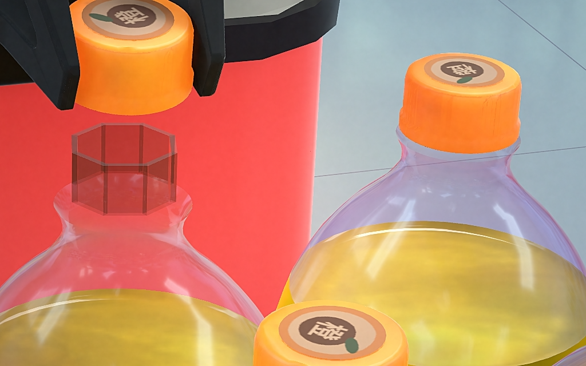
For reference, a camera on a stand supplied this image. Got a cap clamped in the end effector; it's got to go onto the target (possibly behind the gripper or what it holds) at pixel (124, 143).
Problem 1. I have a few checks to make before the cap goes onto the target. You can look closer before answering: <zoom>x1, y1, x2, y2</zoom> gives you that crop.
<zoom>0, 0, 270, 270</zoom>
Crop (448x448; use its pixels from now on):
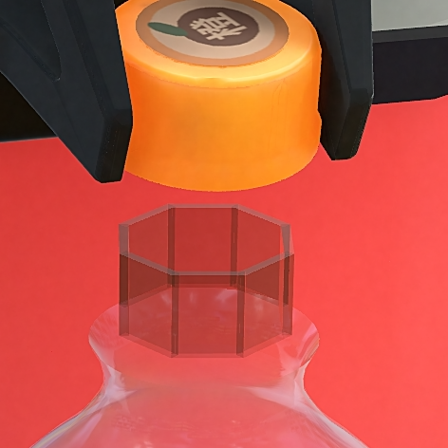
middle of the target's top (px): (205, 238)
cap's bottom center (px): (206, 132)
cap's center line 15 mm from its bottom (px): (211, 37)
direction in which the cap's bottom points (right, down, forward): [-0.09, 0.84, 0.54]
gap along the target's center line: 16.0 mm
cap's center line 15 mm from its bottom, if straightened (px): (208, 31)
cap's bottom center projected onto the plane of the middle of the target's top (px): (204, 237)
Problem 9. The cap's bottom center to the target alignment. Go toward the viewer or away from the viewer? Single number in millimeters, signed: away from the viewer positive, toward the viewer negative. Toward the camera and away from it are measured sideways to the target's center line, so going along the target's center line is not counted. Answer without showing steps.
-0.5
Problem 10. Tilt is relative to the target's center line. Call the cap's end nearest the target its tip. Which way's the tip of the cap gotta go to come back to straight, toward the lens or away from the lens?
Toward
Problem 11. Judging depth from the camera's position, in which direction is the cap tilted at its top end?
Toward the camera's position
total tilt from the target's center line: 8 degrees
